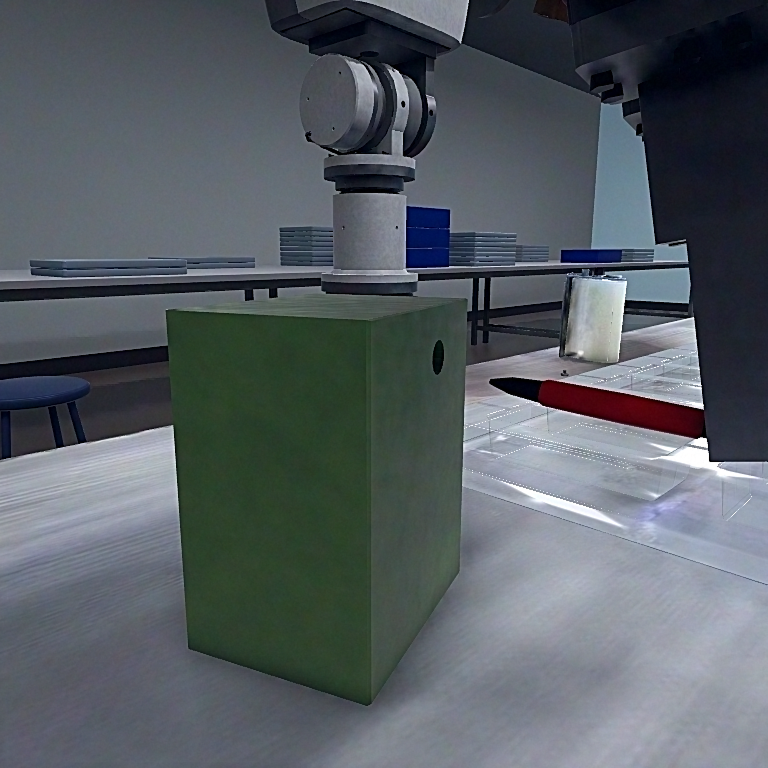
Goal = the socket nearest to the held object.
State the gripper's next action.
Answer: Tilt the held object's rear end 6° up in the image and 6° farther from the camera, pivoting on its leading end. Shift the held object 4.6 mm up in the image and 0.9 mm farther from the camera. Then guide it straight in.
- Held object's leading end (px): (490, 381)
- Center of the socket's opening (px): (438, 357)
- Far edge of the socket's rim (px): (443, 358)
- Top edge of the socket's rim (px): (439, 339)
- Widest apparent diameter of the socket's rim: 35 px
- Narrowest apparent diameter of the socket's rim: 11 px
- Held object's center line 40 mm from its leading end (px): (681, 420)
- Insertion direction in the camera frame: [-0.91, -0.09, 0.40]
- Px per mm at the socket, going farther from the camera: 1.4
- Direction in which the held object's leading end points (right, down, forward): [-0.86, -0.19, 0.48]
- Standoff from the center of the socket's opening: 13.1 mm
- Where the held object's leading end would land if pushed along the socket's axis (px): (435, 376)
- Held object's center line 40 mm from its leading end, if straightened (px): (685, 398)
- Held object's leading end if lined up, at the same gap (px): (493, 361)
